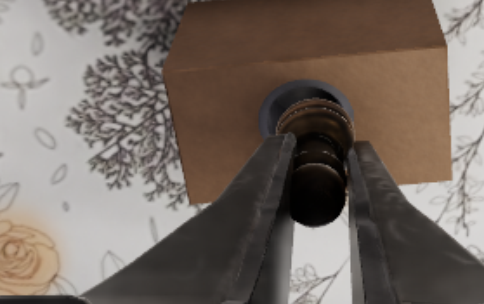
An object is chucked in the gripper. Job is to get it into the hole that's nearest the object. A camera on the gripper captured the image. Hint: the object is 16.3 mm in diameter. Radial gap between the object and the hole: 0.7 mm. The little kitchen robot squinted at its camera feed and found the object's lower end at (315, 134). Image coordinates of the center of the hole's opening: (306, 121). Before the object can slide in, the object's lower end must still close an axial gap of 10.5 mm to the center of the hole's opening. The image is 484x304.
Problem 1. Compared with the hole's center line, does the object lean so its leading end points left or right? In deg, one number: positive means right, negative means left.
0
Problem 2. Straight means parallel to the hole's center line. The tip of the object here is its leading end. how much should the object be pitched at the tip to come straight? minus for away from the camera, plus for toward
+7°
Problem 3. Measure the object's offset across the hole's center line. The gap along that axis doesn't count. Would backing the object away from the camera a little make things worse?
No
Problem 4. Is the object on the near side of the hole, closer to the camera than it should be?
Yes
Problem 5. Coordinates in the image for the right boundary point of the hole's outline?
(346, 121)
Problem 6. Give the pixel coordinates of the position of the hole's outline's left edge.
(266, 121)
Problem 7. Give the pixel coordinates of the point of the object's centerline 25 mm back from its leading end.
(314, 199)
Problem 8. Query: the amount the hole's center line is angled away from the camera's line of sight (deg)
33 deg
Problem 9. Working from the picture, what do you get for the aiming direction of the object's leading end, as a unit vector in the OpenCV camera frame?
[-0.03, -0.28, 0.96]
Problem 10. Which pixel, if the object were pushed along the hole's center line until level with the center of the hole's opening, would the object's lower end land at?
(315, 107)
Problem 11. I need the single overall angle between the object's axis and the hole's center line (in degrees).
7 deg
